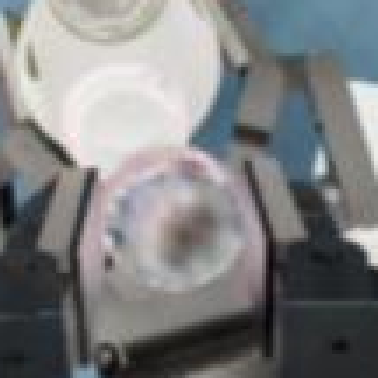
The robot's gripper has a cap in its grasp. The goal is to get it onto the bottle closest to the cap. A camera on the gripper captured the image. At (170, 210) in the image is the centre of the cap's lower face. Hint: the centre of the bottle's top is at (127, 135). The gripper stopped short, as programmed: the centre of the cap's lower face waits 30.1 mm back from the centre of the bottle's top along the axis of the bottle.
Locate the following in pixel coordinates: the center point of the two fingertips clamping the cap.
(172, 223)

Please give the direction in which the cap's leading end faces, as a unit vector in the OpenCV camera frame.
[0.03, -0.20, 0.98]

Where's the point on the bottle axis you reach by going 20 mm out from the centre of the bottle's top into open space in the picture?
(125, 165)

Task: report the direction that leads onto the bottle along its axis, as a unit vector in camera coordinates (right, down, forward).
[0.01, -0.18, 0.98]

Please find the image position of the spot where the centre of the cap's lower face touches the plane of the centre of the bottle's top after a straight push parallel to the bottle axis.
(166, 158)

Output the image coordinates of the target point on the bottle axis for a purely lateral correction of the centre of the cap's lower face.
(124, 183)

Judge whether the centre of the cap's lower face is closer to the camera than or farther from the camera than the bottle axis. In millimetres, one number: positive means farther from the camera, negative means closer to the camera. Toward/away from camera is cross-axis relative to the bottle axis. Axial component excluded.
5.9

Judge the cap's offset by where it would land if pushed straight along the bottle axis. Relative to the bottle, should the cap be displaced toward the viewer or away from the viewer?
Toward the viewer

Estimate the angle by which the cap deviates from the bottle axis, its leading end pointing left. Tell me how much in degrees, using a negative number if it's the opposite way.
-1
